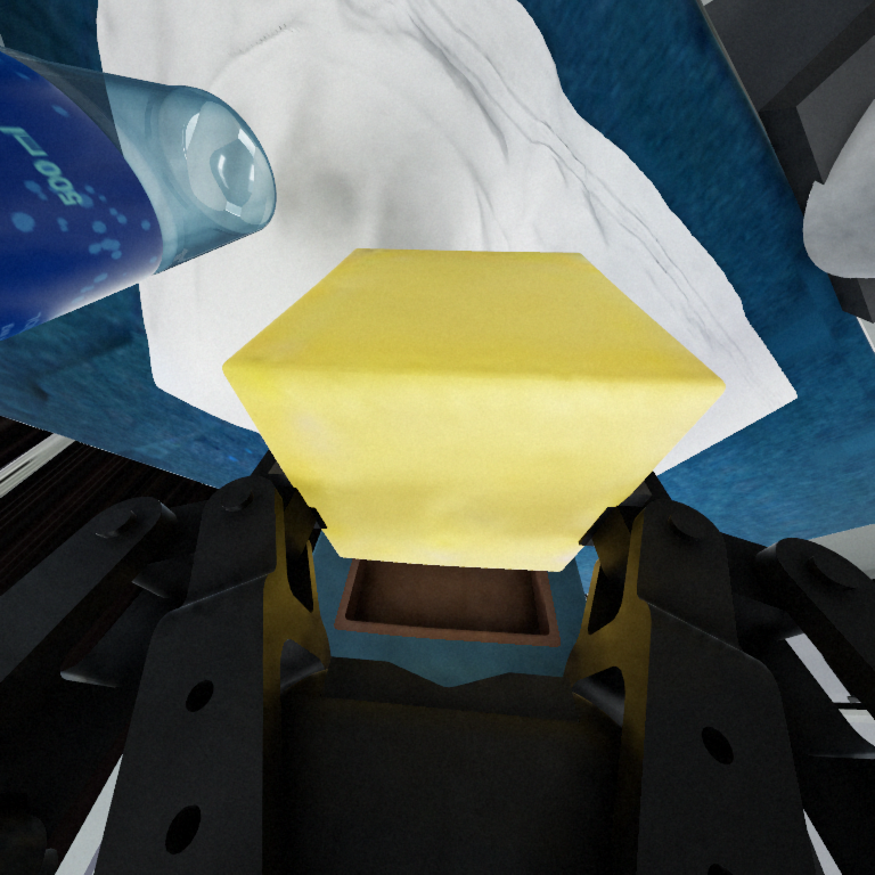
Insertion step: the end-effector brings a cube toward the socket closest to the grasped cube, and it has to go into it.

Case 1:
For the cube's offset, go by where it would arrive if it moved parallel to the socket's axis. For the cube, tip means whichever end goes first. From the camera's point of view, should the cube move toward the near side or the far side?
Toward the near side.
